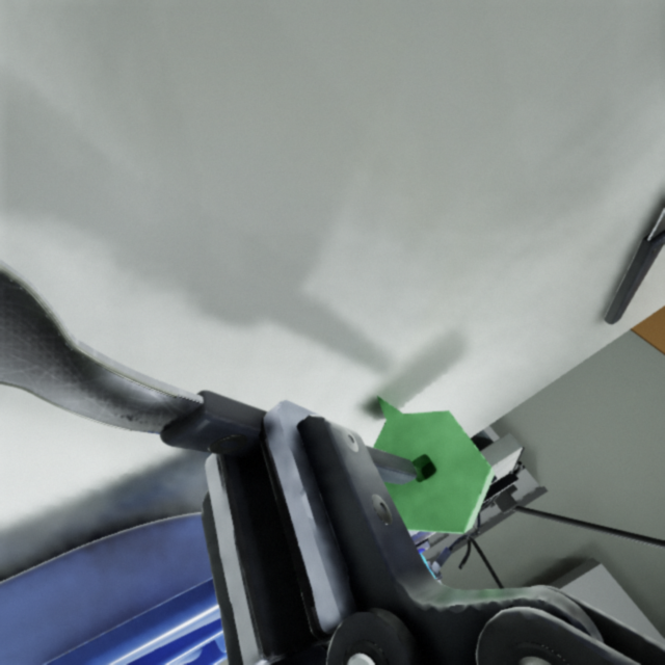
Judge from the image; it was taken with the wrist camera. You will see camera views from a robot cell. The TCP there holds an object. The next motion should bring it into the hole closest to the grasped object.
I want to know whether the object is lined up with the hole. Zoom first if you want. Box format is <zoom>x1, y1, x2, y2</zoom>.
<zoom>360, 420, 470, 530</zoom>
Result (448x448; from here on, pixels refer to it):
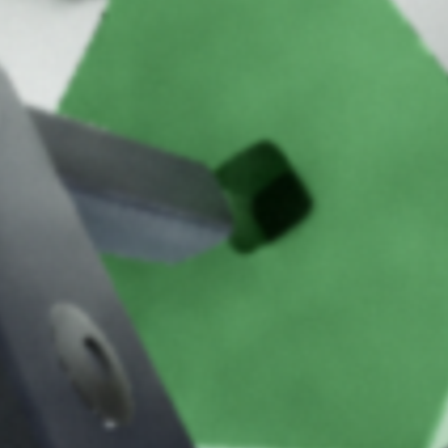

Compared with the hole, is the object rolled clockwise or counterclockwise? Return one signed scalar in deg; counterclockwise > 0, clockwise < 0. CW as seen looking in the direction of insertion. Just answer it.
-6.5

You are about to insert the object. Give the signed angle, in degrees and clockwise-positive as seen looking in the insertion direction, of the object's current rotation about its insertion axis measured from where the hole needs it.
+6.5°

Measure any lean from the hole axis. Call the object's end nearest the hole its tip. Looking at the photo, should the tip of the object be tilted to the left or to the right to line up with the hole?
To the left.

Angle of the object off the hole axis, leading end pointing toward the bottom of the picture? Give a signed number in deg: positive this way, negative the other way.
2.1

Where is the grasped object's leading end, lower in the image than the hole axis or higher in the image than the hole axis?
lower
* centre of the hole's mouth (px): [255, 196]
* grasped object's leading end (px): [193, 215]
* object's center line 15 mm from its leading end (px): [137, 200]
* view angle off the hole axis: 11.7°
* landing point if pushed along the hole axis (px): [209, 219]
